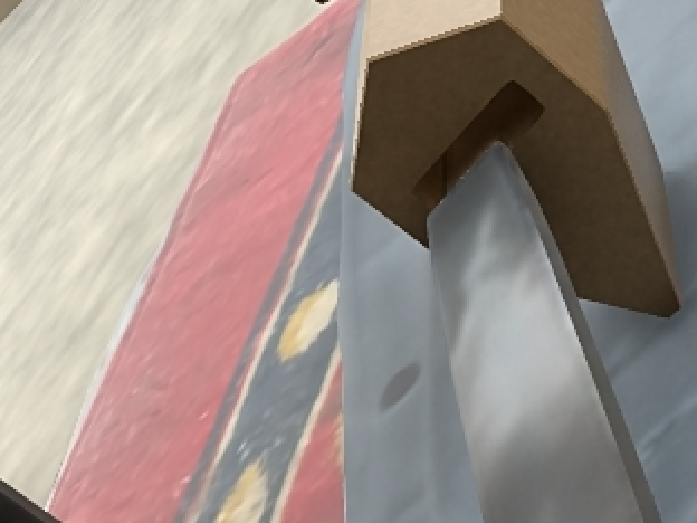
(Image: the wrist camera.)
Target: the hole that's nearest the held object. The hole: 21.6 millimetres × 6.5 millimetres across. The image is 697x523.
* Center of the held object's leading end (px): (467, 182)
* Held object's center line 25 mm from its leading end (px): (500, 296)
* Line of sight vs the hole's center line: 26 degrees
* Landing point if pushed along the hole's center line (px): (467, 169)
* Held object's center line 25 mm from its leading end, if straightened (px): (468, 280)
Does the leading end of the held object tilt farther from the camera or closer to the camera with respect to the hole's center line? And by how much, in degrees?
6 degrees closer
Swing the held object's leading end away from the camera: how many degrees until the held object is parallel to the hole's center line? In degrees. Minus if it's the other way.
6
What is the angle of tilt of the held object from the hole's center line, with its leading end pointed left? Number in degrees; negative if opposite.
9
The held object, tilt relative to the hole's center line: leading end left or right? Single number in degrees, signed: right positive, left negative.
-9
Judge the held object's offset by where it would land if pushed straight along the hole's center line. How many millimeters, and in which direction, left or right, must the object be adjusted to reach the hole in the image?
1 mm, right
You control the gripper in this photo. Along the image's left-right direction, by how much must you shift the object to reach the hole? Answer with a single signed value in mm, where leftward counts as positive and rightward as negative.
-1 mm
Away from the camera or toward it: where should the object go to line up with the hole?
Toward it
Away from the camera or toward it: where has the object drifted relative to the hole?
Away from it
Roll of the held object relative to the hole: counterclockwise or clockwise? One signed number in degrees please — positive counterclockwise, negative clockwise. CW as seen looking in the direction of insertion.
-1
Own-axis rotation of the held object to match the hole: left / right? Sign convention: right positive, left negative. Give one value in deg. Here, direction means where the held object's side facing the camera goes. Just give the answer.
-1
